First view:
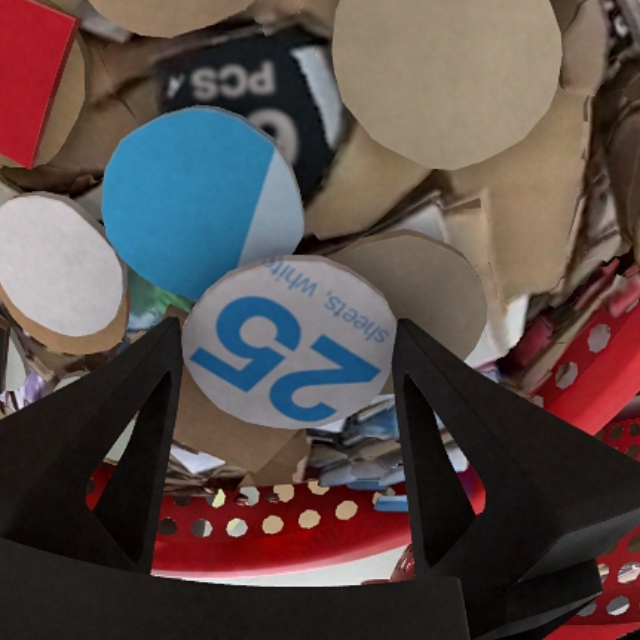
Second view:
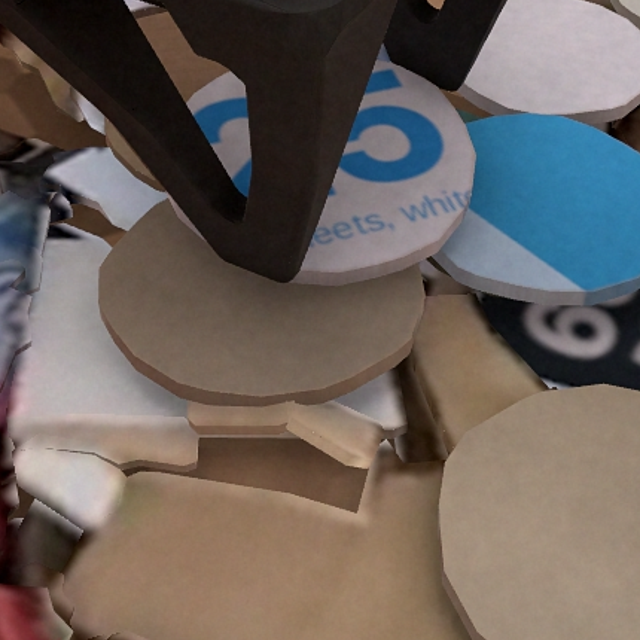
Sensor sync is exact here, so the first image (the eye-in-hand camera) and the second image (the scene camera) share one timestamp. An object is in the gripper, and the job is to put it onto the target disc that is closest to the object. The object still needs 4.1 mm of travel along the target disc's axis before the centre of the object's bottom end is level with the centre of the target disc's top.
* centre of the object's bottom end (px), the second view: (325, 164)

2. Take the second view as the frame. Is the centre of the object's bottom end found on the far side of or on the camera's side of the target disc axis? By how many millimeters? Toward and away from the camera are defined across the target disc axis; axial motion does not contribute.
25.8 mm to the far side

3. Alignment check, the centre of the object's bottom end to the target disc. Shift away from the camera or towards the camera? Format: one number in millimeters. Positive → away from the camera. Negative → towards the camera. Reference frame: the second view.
-25.8
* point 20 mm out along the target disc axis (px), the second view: (264, 184)
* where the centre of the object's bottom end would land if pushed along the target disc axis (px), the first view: (291, 339)
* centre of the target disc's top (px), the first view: (390, 328)

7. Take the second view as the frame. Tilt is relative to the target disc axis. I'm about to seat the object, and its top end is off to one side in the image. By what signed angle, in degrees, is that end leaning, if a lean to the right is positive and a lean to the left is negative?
2°

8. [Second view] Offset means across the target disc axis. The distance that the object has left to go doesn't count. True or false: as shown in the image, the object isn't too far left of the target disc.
True
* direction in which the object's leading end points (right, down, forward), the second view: [-0.15, 0.64, 0.75]
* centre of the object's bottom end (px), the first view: (289, 348)

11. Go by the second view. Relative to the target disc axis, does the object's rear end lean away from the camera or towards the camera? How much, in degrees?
7° towards

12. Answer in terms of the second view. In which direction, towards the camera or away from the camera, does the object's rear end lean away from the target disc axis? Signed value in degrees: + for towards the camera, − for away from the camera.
7
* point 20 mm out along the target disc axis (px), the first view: (398, 379)
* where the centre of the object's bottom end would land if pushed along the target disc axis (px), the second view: (325, 181)
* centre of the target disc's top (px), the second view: (267, 274)

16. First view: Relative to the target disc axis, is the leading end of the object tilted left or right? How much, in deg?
6° left

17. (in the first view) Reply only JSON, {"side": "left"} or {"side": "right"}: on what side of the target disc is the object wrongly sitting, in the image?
{"side": "left"}

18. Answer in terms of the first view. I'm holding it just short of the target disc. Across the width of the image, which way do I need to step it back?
To the right.
